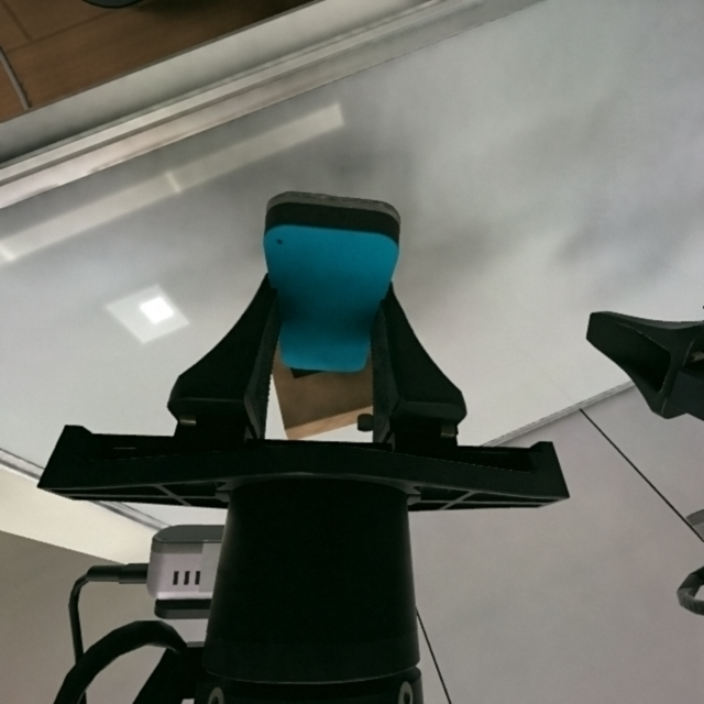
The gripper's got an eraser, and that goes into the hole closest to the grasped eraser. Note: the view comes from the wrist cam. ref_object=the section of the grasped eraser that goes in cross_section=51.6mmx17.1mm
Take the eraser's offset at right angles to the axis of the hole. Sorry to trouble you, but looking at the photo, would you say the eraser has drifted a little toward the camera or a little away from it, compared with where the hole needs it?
toward
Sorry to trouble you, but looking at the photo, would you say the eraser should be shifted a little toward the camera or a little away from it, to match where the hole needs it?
away
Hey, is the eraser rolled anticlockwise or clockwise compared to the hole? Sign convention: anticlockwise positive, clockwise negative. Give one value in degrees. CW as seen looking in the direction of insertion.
-18
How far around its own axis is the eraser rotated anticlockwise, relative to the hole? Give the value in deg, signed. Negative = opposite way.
-18
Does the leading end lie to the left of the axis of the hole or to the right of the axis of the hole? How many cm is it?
left, 0.25 cm
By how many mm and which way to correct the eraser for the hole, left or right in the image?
2.5 mm right
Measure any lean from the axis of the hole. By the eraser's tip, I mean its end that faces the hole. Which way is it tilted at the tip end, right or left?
left
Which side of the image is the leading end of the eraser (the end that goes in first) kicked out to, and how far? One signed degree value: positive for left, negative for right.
2°
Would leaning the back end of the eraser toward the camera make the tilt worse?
No
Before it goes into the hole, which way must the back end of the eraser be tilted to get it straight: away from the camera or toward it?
The back end must be tilted 2° toward the camera.
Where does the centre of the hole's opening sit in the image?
(327, 356)
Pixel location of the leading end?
(323, 358)
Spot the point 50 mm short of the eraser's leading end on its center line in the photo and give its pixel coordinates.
(327, 311)
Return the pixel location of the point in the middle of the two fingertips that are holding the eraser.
(328, 294)
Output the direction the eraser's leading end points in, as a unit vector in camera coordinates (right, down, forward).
[-0.10, 0.48, 0.87]
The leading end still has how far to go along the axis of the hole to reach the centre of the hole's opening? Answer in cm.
2.09 cm
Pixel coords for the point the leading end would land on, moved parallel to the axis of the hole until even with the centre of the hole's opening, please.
(323, 372)
